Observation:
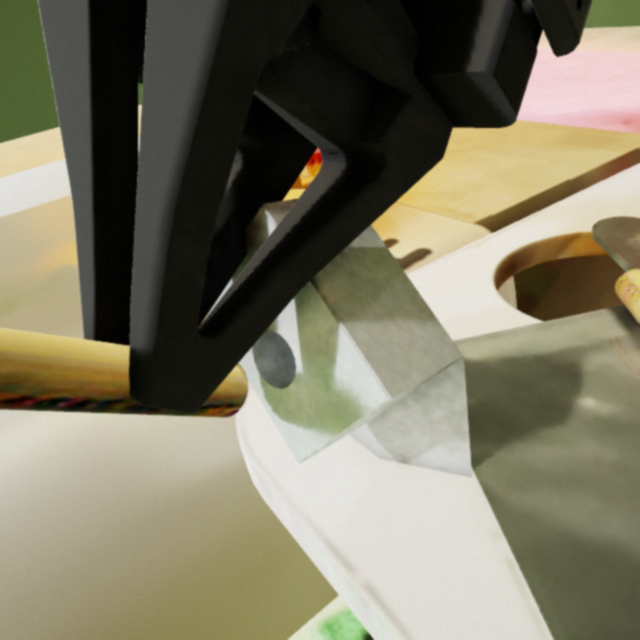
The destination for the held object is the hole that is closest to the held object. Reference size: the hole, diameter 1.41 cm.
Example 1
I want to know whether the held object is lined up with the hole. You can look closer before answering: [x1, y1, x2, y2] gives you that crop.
[20, 280, 300, 560]
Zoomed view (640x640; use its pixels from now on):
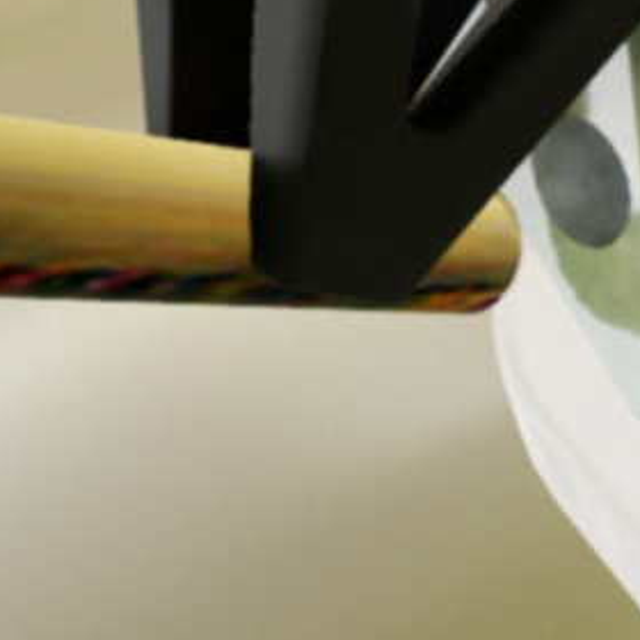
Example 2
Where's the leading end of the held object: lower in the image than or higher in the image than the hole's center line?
Lower
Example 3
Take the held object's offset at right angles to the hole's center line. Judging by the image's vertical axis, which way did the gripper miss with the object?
Down
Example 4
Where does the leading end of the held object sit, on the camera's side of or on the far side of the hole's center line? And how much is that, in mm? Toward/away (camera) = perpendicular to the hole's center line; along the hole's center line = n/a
Far side, 1.7 mm
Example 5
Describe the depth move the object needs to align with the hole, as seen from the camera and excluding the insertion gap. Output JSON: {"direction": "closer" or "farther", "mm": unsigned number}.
{"direction": "closer", "mm": 1.7}
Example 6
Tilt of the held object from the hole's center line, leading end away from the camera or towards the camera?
Away
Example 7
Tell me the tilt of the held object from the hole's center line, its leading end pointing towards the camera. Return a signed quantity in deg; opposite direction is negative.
-13
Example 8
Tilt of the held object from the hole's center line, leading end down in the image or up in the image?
Down
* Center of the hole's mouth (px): (580,182)
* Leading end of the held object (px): (479,248)
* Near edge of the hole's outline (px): (623,163)
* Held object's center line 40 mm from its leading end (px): (91,214)
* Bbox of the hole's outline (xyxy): [532, 115, 630, 247]
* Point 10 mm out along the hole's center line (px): (506,212)
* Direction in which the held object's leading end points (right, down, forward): [0.59, 0.15, 0.79]
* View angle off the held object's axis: 45°
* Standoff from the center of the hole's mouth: 13.4 mm
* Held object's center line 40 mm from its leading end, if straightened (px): (75,423)
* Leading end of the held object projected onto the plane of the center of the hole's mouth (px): (578,205)
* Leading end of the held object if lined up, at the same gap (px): (480,223)
